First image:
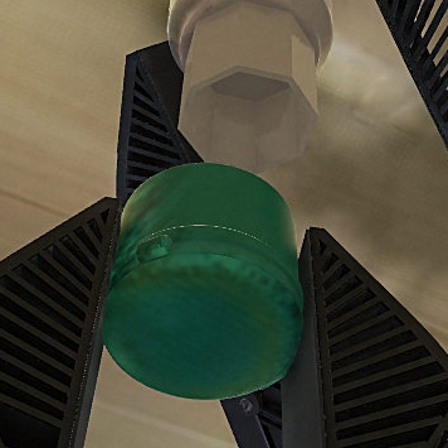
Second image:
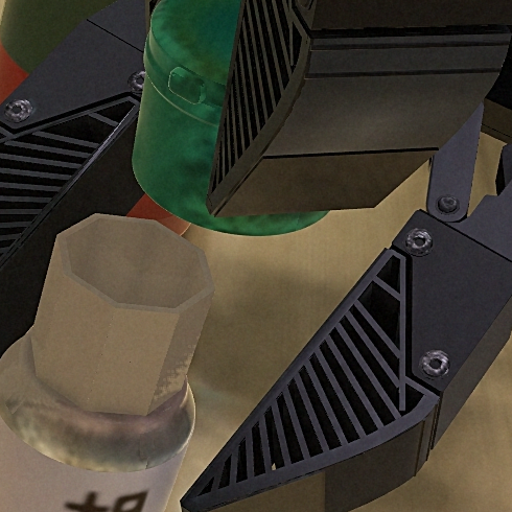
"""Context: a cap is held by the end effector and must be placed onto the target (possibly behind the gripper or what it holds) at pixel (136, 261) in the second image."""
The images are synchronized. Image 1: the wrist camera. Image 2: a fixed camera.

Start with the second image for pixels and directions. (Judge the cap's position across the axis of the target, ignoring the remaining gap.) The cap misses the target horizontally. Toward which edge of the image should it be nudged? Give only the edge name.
left
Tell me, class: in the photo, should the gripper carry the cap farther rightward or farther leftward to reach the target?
It should carry it farther leftward.
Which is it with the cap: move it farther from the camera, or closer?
Move it farther from the camera, 0.9 mm.
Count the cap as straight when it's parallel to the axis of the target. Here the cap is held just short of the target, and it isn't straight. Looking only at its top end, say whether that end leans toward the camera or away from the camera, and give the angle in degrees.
Toward the camera, 3°
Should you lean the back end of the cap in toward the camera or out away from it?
away
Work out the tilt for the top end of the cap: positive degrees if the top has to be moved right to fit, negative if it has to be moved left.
+6°
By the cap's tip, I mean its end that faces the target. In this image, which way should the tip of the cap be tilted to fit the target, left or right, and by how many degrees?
Left, 6 degrees
